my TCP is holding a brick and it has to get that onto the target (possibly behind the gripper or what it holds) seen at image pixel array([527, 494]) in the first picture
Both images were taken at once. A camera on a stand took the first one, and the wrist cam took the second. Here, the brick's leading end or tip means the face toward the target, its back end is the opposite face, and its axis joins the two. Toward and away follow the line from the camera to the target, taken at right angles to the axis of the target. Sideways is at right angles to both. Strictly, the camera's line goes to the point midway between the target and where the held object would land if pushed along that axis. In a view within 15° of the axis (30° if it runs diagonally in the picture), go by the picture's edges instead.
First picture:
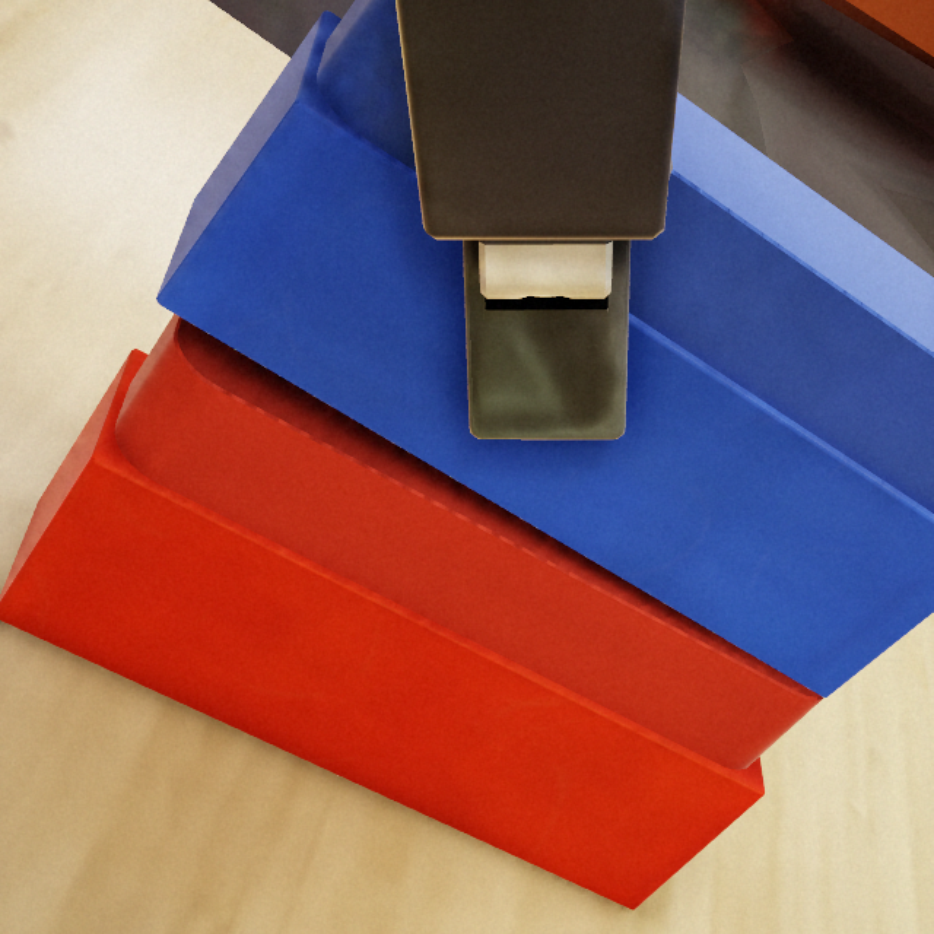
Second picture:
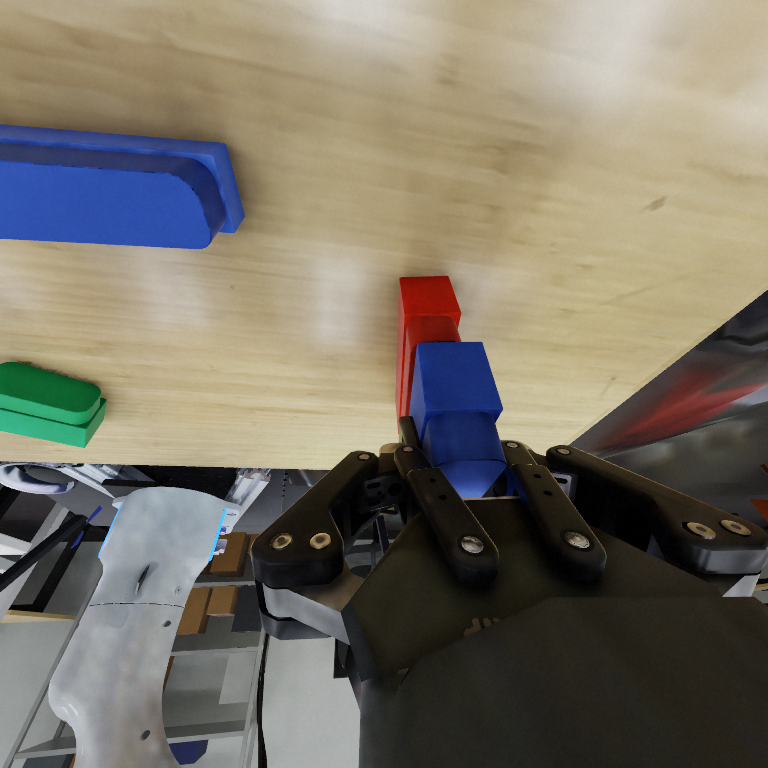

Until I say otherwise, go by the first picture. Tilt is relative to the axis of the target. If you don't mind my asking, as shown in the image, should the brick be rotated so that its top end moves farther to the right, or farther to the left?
Its top end should move 3° farther to the left.
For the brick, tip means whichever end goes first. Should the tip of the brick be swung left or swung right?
It should be swung right.
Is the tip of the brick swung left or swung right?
It's swung left.
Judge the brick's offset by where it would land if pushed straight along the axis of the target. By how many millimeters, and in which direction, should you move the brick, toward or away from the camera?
1.6 mm toward the camera
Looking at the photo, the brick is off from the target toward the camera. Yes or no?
No
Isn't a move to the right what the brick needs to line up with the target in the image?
Yes
